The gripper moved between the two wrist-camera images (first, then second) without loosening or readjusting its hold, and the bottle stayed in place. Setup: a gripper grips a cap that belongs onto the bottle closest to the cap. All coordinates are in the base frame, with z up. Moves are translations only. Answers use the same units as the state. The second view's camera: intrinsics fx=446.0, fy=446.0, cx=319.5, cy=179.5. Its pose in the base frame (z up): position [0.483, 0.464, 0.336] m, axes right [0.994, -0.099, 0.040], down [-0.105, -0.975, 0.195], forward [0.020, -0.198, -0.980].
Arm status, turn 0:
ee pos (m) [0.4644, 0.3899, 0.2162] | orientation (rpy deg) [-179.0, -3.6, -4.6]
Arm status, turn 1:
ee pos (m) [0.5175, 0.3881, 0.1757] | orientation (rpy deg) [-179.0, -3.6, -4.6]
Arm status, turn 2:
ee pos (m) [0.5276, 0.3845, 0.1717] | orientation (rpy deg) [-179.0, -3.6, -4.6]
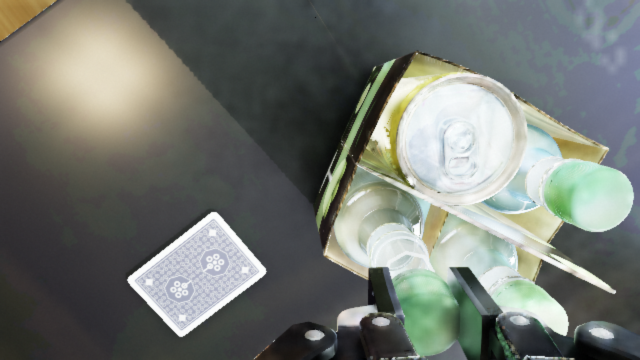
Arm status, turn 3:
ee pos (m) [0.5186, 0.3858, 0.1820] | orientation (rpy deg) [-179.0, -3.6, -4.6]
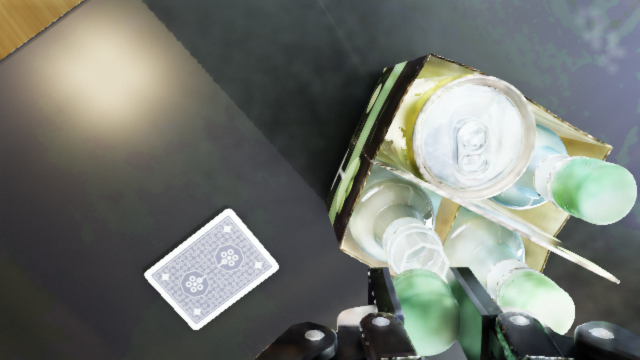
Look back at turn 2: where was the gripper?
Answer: [0.5276, 0.3845, 0.1717]
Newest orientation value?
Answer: [-179.0, -3.6, -4.6]
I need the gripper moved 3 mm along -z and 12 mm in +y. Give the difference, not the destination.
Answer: [0.0000, 0.0120, -0.0030]
